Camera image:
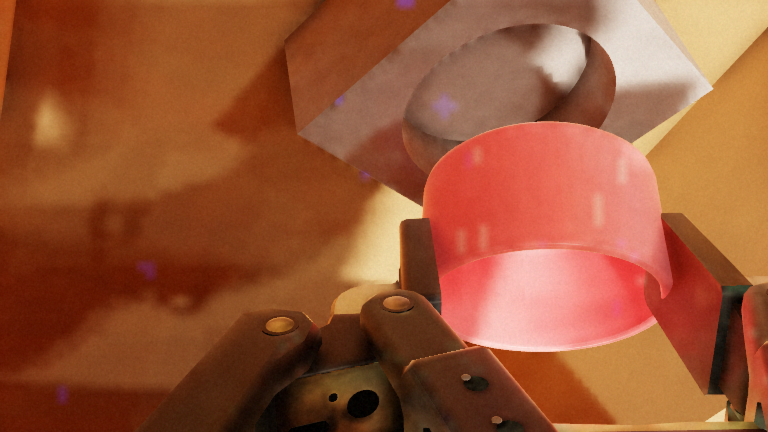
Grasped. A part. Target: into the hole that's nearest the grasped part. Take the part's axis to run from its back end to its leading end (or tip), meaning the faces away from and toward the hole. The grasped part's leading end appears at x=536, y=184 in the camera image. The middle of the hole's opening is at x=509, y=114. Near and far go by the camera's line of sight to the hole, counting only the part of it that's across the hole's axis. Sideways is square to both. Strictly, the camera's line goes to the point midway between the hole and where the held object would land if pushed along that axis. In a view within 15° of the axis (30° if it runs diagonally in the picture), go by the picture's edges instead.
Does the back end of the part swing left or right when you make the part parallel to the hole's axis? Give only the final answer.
right
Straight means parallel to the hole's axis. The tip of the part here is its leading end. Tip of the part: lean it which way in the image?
Left
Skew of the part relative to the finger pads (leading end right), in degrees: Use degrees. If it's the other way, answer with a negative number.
4
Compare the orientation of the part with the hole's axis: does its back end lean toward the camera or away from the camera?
away
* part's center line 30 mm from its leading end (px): x=542, y=301
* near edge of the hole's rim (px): x=478, y=36
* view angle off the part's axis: 56 degrees
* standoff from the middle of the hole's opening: 24 mm
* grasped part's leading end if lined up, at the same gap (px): x=536, y=184
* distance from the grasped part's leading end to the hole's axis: 0 mm
